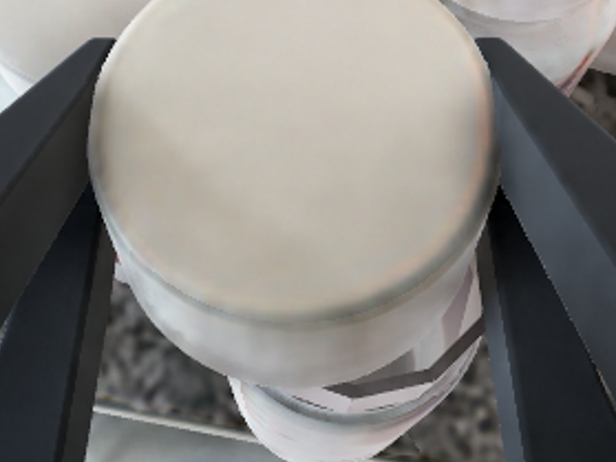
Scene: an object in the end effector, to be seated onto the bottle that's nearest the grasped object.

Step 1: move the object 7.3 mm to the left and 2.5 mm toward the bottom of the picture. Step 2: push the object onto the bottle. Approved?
No. That move goes the wrong way. Swing the object's rear end 8° toward the bottom of the picture, pivoting on its leading end. Shift the object 7.3 mm to the right and 2.5 mm toward the bottom of the picture. Then push it straight on.
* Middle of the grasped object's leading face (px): (295, 203)
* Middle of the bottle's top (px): (359, 236)
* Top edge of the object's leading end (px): (296, 49)
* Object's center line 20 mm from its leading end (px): (295, 121)
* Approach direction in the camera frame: [-0.01, 0.47, 0.88]
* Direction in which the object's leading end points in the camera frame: [0.00, 0.59, 0.81]
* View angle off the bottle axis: 14°

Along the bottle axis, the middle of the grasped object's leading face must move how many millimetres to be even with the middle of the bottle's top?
Can't tell exactly when looking along the axis: probably 3 to 16 mm. A look from the side would help.
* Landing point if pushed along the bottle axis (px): (295, 214)
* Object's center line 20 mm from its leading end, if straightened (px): (297, 148)
